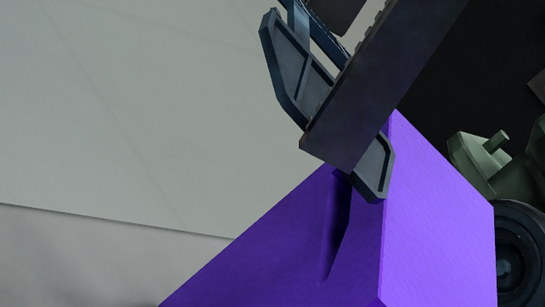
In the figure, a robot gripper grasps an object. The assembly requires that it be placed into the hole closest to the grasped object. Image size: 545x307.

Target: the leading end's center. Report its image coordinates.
(382, 137)
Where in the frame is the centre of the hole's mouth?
(337, 215)
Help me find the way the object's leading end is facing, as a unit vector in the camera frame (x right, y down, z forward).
[0.64, 0.69, 0.34]
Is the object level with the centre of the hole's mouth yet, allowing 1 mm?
no
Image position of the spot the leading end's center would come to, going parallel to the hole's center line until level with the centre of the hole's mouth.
(405, 160)
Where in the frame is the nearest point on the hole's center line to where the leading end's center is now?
(314, 193)
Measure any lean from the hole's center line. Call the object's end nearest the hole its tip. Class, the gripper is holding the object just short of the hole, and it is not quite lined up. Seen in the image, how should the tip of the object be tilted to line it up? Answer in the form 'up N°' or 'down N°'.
up 2.9°
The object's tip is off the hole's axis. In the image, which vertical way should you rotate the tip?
Up
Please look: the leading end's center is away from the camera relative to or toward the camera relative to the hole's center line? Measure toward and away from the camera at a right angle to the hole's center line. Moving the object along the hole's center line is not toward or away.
toward
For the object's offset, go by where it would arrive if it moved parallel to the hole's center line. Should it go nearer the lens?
No
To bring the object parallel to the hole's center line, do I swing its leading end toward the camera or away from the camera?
toward
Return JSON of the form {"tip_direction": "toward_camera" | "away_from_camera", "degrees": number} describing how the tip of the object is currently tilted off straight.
{"tip_direction": "away_from_camera", "degrees": 6.7}
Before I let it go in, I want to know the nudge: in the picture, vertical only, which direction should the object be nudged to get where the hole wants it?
Down
